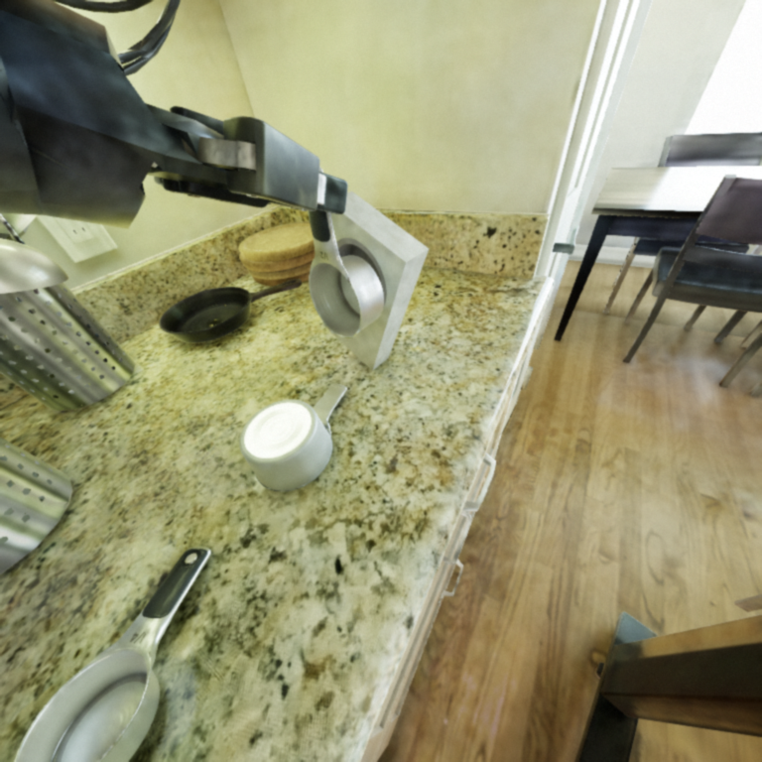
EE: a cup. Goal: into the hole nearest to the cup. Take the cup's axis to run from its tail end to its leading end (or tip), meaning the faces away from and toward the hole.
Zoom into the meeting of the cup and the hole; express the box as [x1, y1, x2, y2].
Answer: [290, 190, 440, 340]
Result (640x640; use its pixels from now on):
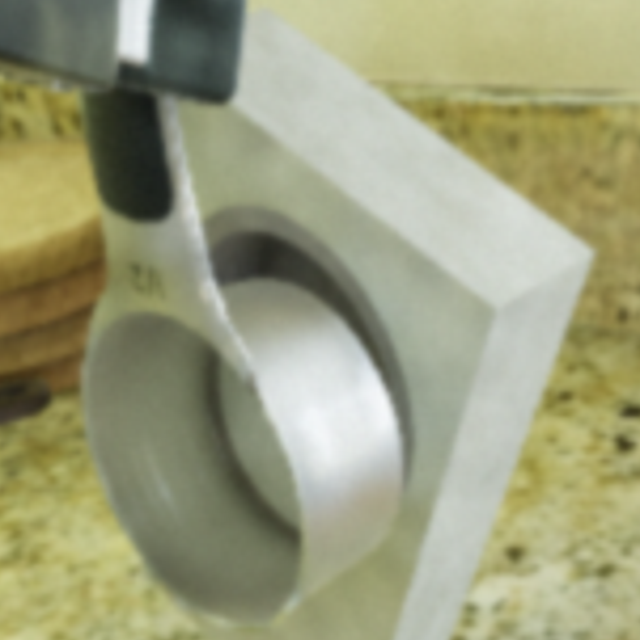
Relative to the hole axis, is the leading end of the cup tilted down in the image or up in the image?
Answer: Down
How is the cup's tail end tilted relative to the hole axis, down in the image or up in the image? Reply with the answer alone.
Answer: Up
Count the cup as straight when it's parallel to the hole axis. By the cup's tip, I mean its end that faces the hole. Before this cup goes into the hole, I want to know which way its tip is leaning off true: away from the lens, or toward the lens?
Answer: Away from the lens
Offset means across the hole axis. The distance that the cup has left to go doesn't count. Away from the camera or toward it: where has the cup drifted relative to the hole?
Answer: Toward it
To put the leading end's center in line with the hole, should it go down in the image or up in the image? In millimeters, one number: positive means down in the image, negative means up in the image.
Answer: -10.4
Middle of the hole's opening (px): (290, 379)
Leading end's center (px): (301, 425)
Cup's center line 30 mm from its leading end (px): (203, 470)
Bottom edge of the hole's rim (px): (359, 508)
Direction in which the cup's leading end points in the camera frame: [0.68, -0.50, 0.54]
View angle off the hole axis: 54°
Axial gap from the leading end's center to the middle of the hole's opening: 16.6 mm
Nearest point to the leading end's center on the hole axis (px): (241, 406)
